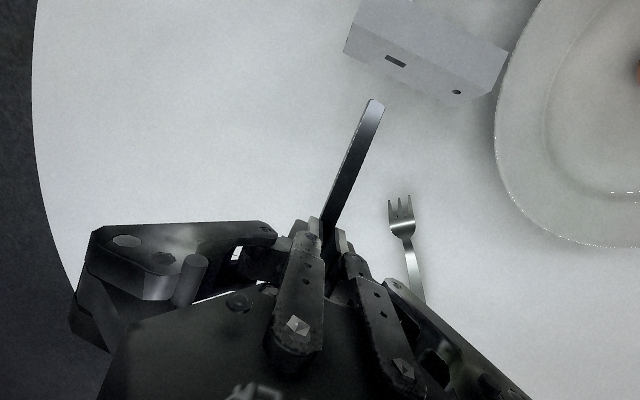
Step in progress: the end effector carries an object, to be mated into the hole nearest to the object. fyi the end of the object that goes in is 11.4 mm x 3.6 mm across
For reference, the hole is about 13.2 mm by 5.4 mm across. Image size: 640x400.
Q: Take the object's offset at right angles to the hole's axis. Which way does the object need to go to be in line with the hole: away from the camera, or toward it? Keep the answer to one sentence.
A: It needs to go away from the camera.

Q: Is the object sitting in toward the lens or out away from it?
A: in

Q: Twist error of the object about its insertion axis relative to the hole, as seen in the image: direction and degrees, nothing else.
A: clockwise 11°

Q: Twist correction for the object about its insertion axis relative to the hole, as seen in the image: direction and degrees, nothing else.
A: counterclockwise 11°

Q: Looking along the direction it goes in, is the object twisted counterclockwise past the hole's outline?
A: No.

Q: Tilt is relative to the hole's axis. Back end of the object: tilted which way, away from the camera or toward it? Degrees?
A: Toward the camera, 3°

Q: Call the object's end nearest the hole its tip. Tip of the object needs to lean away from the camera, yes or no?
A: No

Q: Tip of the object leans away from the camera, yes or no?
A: Yes

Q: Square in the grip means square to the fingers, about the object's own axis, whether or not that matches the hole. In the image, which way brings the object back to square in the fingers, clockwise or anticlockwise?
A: anticlockwise
